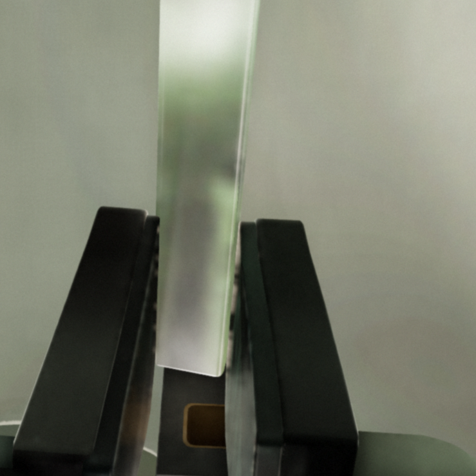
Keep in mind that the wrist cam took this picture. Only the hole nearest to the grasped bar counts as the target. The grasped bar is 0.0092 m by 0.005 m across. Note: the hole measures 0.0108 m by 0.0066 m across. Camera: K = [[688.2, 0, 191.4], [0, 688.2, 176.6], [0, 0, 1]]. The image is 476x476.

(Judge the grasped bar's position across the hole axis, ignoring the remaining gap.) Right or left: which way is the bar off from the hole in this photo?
It's off to the left.
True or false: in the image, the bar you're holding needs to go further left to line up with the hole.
False
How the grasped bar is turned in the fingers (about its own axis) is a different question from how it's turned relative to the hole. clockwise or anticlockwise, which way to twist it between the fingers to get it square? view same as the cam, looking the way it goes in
anticlockwise
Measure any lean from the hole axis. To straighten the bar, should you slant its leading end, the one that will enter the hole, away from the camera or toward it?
away
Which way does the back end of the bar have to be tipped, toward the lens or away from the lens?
Toward the lens
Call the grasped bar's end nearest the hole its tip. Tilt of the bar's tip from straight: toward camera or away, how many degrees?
Toward, 4°
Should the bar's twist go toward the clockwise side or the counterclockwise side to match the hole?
counterclockwise
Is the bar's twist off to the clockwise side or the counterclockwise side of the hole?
clockwise
